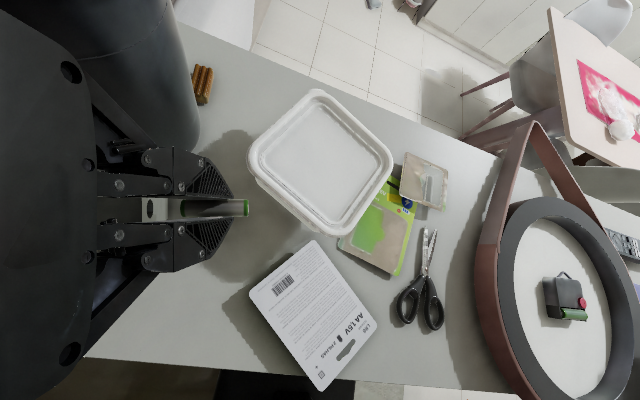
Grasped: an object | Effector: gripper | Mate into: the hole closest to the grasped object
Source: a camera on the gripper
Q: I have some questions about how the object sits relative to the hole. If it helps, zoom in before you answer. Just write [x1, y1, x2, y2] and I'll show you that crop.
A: [130, 140, 270, 280]
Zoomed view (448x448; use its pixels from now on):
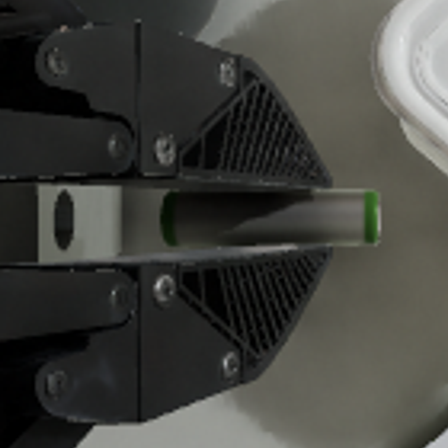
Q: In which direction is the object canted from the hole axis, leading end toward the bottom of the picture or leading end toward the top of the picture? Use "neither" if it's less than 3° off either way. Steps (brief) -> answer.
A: Leading end at x=162, y=219
50 mm back along its center line: x=378, y=217
If it were straight, that would be at x=378, y=218
The difference has a component of 0.9 px toward the top of the picture
At about 3.83 px/mm, that's 0.9 / 3.83 = 0.2 mm
Its rear end leans asin(0.2 / 50) = 0° that way
Final answer: neither
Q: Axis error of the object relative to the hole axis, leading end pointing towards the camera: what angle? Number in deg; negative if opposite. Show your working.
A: If it were straight, the object would be seen about 79° from end-on
It's seen about 75° from end-on
Its rear end leans 79 - 75 = 4° nearer to the camera, so its leading end points further from the camera
Final answer: -4
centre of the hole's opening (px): x=64, y=220
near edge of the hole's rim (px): x=53, y=220
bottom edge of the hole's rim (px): x=63, y=251
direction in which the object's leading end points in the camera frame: [-0.97, 0.00, -0.26]
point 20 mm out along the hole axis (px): x=159, y=220
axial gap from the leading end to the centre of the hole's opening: 21.7 mm
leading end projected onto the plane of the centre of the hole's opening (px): x=57, y=219
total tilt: 4°
